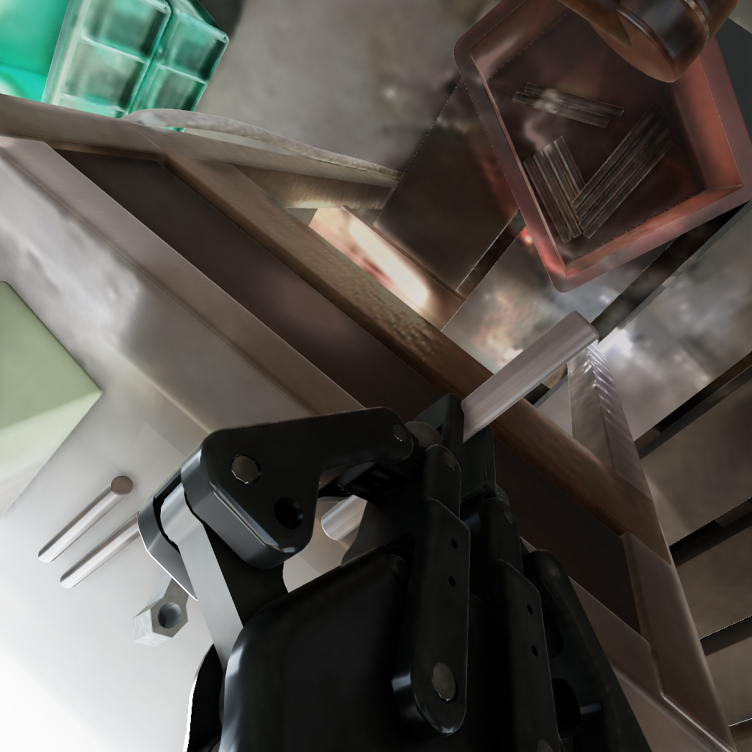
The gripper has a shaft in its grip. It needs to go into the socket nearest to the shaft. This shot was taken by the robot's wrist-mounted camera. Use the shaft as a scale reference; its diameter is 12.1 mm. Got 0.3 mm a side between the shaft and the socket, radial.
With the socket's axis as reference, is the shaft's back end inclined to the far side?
yes

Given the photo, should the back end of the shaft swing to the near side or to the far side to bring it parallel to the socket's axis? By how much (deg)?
near side, 8°

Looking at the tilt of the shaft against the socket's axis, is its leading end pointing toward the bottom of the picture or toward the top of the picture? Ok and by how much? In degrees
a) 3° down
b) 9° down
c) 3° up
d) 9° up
b

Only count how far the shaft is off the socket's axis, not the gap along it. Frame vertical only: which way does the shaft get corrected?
Toward the bottom

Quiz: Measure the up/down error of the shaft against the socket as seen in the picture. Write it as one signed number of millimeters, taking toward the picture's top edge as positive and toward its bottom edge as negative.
+1.0 mm

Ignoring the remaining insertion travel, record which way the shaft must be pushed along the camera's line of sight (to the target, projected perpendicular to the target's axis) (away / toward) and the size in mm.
Toward, 7.9 mm

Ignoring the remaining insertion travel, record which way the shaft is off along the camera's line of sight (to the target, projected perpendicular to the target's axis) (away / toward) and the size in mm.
Away, 7.9 mm
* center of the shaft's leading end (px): (331, 527)
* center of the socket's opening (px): (169, 615)
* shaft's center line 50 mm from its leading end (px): (418, 457)
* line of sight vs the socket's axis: 27°
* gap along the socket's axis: 126.2 mm
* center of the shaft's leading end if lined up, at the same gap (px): (319, 536)
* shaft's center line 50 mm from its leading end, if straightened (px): (422, 479)
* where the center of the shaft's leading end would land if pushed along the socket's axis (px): (182, 606)
